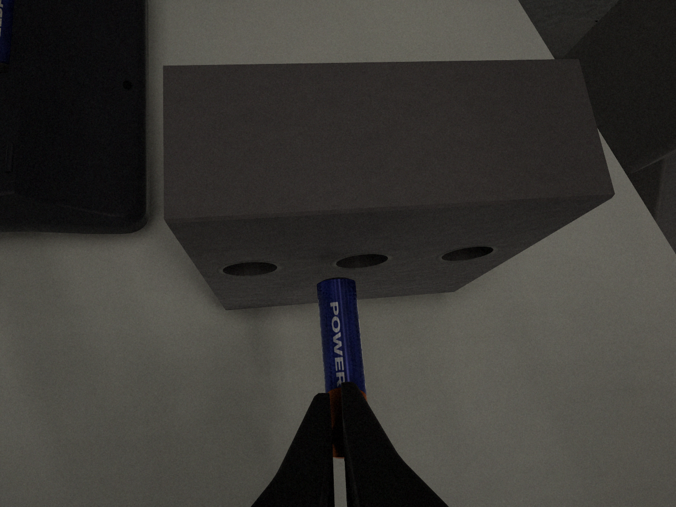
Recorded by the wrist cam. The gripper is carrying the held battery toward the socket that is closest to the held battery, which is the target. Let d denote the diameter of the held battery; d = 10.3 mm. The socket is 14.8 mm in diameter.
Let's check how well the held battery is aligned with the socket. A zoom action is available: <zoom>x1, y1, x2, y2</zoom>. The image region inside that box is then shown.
<zoom>200, 190, 400, 390</zoom>
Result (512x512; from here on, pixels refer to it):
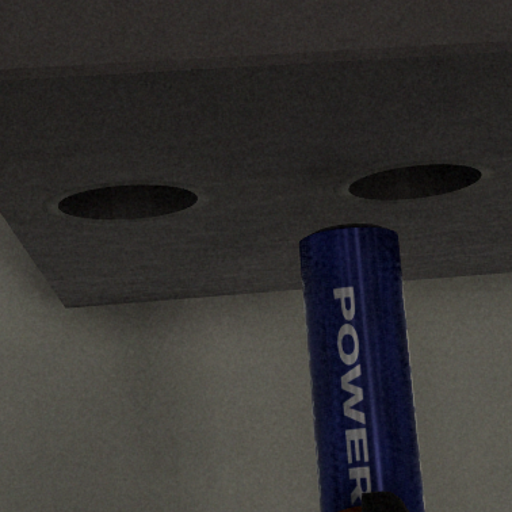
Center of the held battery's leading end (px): (347, 231)
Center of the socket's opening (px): (414, 183)
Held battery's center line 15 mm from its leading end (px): (360, 377)
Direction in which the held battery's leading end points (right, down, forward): [-0.09, -0.96, 0.27]
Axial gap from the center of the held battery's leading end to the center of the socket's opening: 6 mm
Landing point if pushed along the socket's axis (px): (342, 173)
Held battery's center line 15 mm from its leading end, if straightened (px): (362, 377)

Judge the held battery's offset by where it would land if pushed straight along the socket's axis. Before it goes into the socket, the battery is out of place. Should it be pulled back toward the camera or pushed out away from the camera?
Pushed out

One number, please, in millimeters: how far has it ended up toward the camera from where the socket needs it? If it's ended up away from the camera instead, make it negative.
+7 mm

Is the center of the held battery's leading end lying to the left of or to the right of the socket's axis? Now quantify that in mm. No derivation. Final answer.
8 mm left

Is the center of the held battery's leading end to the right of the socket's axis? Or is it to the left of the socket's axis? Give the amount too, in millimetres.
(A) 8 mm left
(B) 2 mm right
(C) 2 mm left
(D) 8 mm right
A
